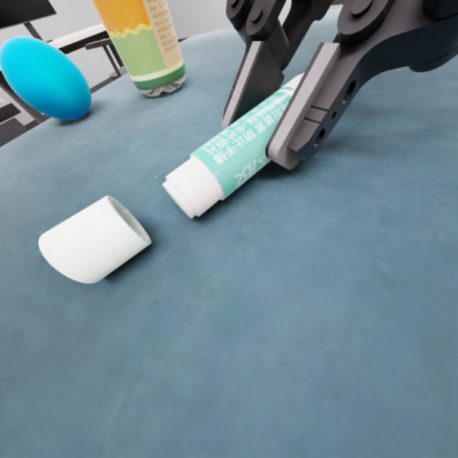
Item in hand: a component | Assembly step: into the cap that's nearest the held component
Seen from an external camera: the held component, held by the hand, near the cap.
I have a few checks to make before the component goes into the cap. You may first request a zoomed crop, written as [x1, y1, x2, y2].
[100, 80, 360, 340]
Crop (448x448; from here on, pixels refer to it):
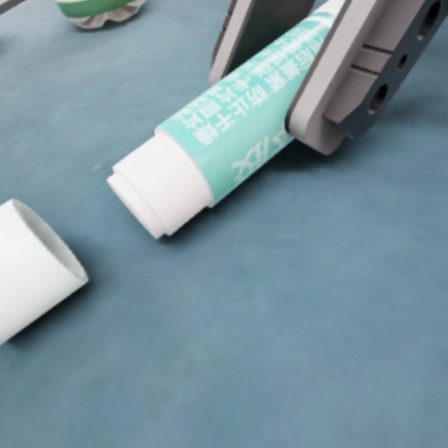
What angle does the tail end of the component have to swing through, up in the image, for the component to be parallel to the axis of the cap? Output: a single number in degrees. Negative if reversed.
-4
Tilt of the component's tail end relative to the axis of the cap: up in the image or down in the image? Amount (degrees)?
Up, 4°
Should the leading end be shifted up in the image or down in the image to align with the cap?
Up
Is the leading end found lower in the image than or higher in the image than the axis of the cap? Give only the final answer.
Lower
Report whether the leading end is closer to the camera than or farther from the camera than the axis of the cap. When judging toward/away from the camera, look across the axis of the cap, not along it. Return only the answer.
Closer
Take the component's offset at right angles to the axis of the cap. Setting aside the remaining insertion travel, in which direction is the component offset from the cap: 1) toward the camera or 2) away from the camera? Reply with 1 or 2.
1
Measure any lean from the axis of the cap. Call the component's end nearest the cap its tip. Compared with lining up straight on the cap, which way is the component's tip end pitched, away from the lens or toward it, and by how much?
Away from the lens, 2°
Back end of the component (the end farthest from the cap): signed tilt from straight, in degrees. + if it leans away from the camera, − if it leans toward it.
-2°
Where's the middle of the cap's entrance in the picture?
(54, 241)
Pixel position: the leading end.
(132, 210)
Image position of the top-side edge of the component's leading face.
(106, 179)
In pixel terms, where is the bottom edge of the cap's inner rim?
(84, 275)
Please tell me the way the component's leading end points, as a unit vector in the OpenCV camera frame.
[-0.74, 0.65, -0.18]
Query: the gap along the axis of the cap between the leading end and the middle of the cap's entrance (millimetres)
19 mm
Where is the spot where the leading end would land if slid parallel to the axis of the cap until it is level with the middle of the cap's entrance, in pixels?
(63, 257)
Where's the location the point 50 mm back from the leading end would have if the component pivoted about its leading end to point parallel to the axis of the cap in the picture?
(274, 114)
